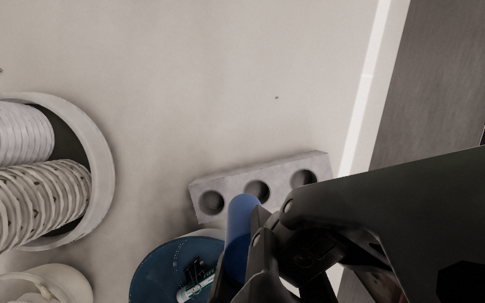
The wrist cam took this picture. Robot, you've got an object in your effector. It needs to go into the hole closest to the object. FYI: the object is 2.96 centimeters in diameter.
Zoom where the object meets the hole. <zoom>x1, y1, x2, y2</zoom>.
<zoom>210, 130, 320, 240</zoom>
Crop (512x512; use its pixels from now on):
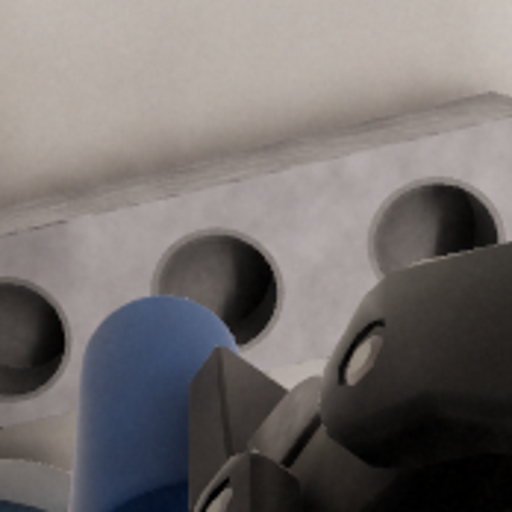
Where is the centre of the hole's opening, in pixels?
(217, 292)
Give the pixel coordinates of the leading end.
(161, 371)
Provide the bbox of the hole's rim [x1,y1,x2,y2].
[157, 234, 277, 350]
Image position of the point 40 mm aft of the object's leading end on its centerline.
(178, 499)
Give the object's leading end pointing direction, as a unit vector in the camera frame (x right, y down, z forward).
[-0.05, -0.10, 0.99]
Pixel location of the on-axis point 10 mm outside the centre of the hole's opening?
(218, 306)
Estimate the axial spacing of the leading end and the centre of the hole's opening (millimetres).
65.7 mm
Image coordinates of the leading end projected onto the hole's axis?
(227, 412)
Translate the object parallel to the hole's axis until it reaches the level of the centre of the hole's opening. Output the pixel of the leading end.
(171, 264)
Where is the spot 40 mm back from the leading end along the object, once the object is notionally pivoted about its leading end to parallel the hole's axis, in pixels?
(149, 499)
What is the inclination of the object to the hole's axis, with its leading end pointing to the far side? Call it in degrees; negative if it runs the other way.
0.0
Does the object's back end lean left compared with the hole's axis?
no
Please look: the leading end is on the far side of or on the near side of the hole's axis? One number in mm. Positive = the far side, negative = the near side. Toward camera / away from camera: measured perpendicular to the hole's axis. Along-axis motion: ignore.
-7.7
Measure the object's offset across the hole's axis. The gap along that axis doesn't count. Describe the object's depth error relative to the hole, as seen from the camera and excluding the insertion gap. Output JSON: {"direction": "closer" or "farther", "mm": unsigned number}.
{"direction": "closer", "mm": 7.7}
